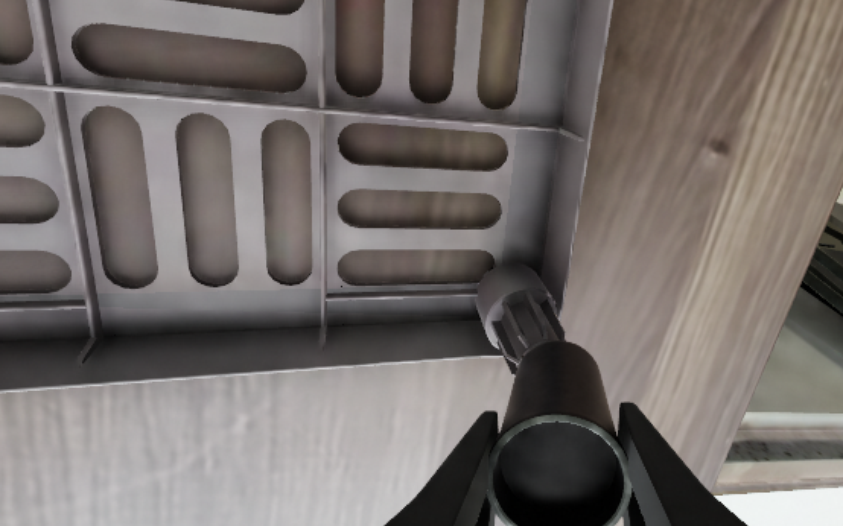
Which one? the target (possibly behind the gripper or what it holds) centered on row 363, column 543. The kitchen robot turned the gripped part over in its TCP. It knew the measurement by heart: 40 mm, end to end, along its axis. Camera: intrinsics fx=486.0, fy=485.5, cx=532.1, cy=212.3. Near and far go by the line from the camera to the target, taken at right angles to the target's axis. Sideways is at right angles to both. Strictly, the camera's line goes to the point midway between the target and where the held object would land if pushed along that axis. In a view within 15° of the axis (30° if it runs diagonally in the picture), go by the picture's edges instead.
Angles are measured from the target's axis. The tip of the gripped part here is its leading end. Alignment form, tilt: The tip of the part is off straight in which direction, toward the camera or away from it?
The tip is off straight by 19° away from the camera.
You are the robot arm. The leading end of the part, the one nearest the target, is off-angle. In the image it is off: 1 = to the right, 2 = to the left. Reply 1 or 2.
1
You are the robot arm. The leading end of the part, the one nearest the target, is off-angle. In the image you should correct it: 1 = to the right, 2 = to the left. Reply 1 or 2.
2
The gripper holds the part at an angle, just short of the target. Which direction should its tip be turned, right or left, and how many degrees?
Left, 14 degrees
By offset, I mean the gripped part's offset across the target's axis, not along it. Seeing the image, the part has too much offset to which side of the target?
The right
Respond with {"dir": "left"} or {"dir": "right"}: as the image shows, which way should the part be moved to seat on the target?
{"dir": "left"}
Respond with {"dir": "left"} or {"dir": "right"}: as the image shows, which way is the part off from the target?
{"dir": "right"}
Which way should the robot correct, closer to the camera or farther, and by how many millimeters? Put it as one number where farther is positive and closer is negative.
-1.6 mm
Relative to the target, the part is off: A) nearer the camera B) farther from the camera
B
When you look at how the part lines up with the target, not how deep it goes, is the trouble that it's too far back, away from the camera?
Yes
